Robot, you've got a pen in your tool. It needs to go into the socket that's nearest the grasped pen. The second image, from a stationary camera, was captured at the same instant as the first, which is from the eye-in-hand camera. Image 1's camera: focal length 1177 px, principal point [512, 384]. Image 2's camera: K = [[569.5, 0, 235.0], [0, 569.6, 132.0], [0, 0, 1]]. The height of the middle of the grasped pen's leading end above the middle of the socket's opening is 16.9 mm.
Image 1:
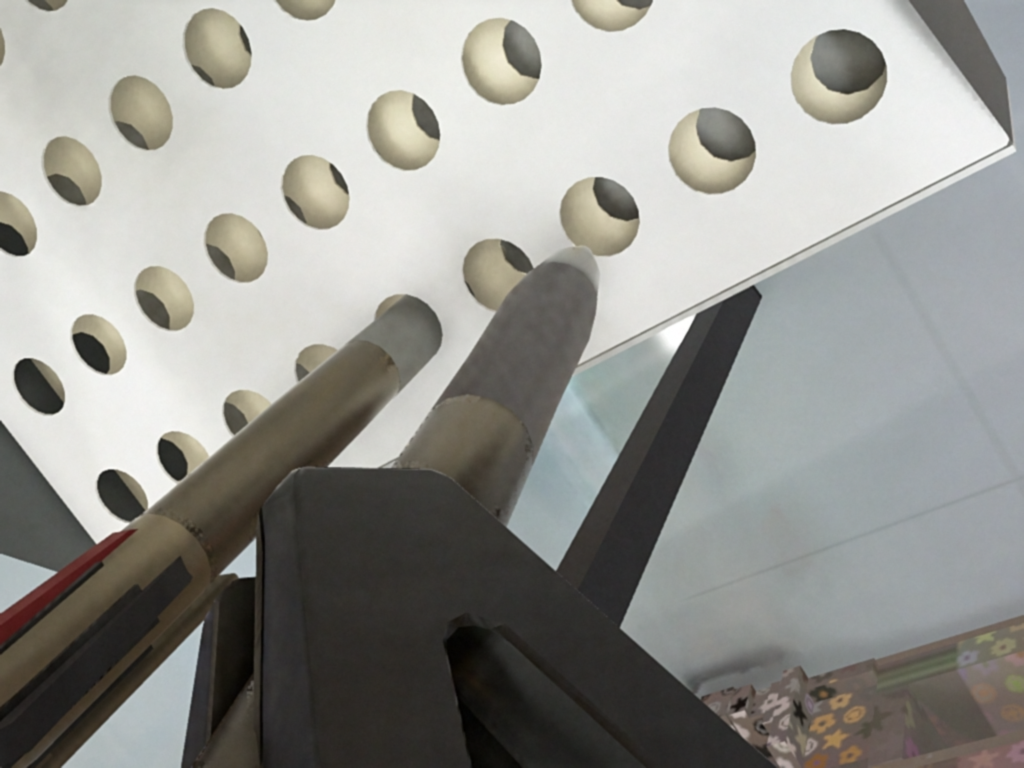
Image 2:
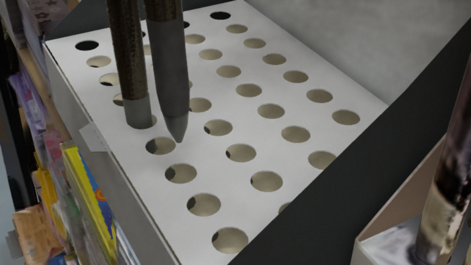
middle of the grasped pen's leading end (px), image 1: [583, 254]
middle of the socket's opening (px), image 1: [599, 217]
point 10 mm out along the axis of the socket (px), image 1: [578, 239]
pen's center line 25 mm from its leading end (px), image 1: [538, 334]
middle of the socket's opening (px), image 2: [180, 173]
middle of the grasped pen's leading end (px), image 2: [179, 140]
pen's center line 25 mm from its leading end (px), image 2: [172, 82]
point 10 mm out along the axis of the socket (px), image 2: [179, 151]
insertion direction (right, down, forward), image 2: [-0.02, 0.80, 0.59]
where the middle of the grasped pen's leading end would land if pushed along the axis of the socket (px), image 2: [181, 177]
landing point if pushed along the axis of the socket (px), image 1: [616, 215]
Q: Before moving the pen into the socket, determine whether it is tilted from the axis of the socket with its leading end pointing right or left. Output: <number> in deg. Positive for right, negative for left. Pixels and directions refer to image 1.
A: -5
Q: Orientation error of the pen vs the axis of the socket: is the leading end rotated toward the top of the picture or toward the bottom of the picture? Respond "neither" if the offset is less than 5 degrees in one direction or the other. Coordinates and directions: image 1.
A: neither
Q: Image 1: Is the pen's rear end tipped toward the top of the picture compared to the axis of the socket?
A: no
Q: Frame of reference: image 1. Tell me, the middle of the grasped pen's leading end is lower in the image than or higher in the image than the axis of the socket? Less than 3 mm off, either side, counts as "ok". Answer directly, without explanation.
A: ok
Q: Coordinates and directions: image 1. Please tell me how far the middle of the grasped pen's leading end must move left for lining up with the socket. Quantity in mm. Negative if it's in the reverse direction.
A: +2.6
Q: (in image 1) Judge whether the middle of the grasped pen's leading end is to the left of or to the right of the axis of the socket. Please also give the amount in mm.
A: 2.6 mm right
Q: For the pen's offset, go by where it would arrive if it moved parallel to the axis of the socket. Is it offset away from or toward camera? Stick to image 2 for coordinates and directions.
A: Toward
